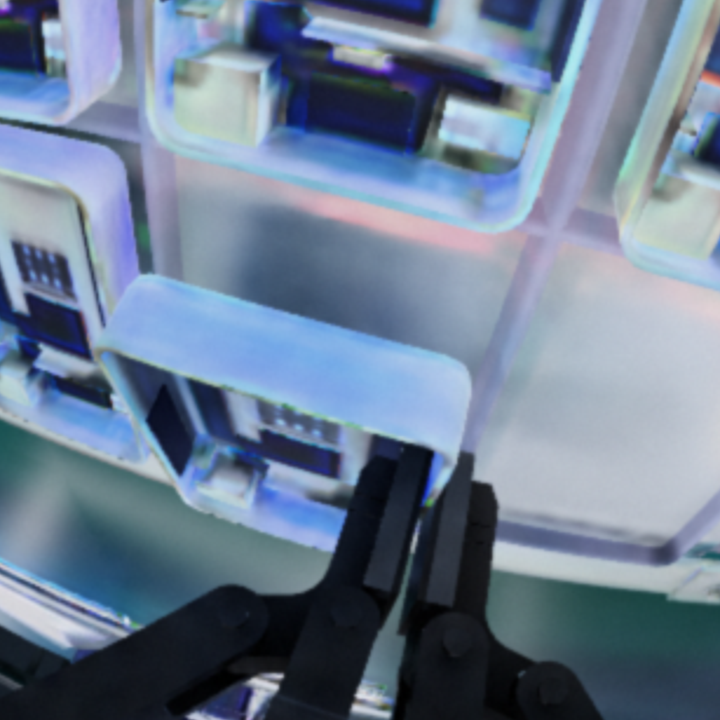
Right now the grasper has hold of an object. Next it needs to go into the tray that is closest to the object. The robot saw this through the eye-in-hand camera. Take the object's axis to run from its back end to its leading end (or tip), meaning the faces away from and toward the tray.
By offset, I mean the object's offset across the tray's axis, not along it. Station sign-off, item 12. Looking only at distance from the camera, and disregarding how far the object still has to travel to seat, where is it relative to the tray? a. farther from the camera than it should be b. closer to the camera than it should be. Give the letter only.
a

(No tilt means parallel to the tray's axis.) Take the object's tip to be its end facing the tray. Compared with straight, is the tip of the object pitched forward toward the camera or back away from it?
The tip is pitched forward toward the camera.

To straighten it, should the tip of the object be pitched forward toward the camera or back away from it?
The tip should be pitched back away from the camera.
